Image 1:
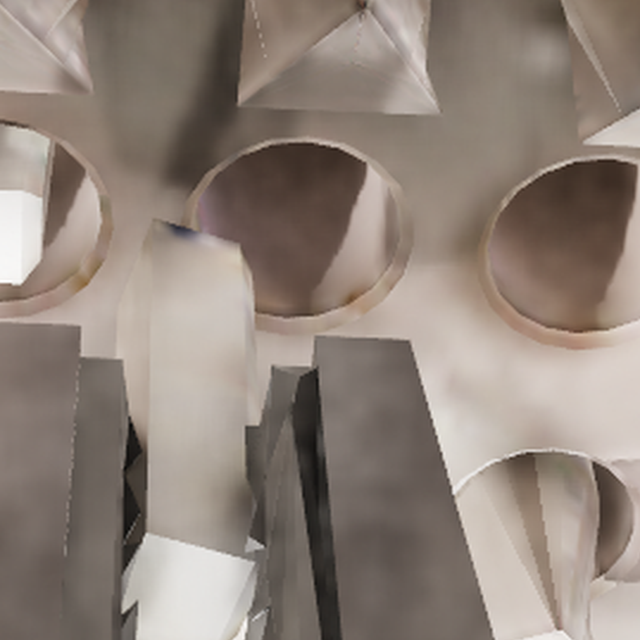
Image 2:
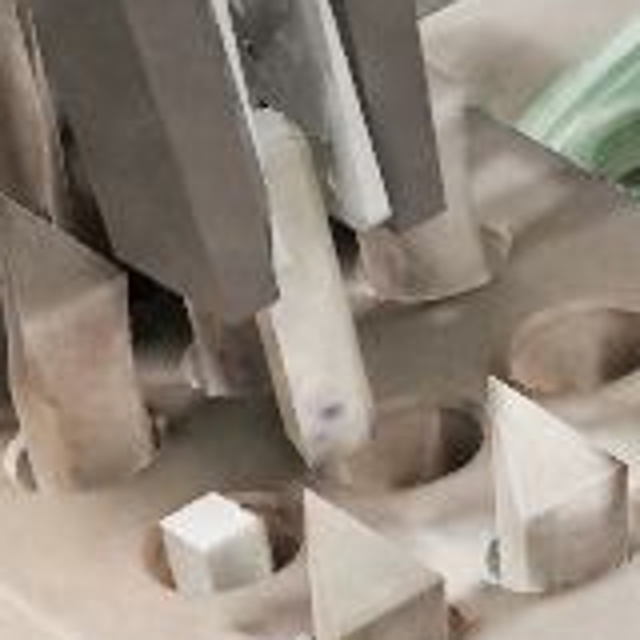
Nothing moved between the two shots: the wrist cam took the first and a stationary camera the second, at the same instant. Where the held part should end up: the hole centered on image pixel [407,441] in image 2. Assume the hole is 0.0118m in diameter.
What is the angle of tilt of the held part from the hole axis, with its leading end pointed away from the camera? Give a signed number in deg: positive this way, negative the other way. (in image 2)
-1
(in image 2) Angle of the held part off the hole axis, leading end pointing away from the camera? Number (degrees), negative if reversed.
-1
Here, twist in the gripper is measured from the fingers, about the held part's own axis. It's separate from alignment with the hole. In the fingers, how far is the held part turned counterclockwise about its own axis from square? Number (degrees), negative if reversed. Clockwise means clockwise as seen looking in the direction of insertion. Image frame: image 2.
-16
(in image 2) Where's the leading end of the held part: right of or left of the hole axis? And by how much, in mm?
5.2 mm left
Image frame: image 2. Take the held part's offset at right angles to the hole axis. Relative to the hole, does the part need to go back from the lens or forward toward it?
Back from the lens, 3.2 mm.
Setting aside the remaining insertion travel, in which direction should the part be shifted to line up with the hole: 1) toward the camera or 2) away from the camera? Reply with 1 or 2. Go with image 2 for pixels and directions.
2
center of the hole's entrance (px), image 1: (296, 239)
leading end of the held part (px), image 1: (187, 278)
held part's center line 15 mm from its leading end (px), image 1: (188, 442)
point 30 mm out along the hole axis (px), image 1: (320, 601)
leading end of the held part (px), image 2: (335, 436)
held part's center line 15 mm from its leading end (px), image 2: (292, 267)
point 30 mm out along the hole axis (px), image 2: (325, 104)
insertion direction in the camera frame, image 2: [0.22, 0.82, 0.52]
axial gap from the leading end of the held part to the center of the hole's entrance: 3.9 mm
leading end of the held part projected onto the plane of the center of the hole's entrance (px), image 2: (346, 479)
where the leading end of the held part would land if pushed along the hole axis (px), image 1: (188, 239)
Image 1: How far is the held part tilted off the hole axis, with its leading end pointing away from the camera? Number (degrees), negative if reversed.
1
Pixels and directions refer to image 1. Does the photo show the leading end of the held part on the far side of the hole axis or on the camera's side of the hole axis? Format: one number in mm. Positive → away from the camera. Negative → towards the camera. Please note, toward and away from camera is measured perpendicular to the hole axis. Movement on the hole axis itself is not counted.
-0.2
